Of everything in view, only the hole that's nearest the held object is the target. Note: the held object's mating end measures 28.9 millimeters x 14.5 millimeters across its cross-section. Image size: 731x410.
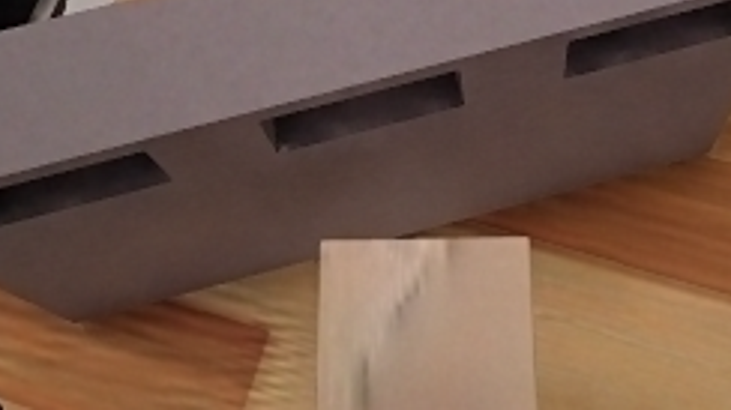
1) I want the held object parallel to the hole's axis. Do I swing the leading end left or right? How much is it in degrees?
13° left

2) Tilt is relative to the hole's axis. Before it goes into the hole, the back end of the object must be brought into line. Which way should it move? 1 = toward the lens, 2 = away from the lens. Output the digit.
1

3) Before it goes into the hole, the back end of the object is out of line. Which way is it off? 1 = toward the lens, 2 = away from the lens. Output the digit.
2

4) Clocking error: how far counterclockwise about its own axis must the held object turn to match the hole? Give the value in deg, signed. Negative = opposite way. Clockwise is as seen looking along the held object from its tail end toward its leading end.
2

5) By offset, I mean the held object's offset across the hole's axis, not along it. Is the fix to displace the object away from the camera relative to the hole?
Yes

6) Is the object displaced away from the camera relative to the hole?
No

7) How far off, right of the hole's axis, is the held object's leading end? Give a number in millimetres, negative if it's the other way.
4

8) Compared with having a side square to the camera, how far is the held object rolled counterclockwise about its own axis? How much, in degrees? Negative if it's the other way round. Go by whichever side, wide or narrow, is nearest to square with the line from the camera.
1

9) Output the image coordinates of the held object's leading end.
(425, 244)

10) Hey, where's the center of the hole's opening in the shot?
(366, 113)

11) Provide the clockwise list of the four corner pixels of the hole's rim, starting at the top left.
(257, 121), (460, 69), (464, 105), (277, 153)

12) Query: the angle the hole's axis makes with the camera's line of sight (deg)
71

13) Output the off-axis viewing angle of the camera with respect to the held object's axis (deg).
82

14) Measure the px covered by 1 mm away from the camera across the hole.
2.2

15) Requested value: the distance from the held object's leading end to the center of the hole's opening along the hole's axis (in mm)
22

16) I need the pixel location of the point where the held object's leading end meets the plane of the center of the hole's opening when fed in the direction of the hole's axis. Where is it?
(391, 101)

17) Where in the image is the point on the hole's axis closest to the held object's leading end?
(397, 255)
